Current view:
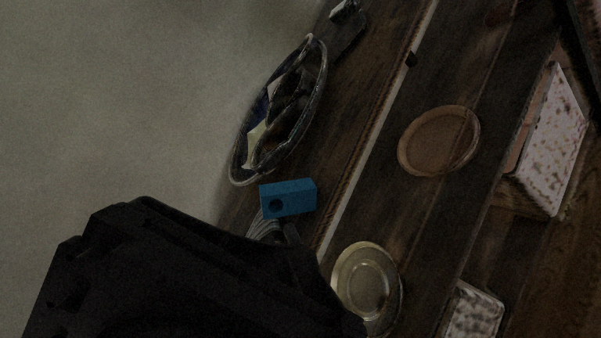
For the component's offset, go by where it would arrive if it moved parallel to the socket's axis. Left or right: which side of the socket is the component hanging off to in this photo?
right
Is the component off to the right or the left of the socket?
It's off to the right.
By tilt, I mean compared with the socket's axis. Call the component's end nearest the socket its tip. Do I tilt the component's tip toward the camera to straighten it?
No.
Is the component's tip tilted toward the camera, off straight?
Yes.
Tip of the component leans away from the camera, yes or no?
No
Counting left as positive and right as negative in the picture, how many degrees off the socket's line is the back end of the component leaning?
-6.4°
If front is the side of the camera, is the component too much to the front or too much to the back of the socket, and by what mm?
Too much to the back, 4.5 mm.
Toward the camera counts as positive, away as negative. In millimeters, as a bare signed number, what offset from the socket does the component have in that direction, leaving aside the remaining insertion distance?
-4.5
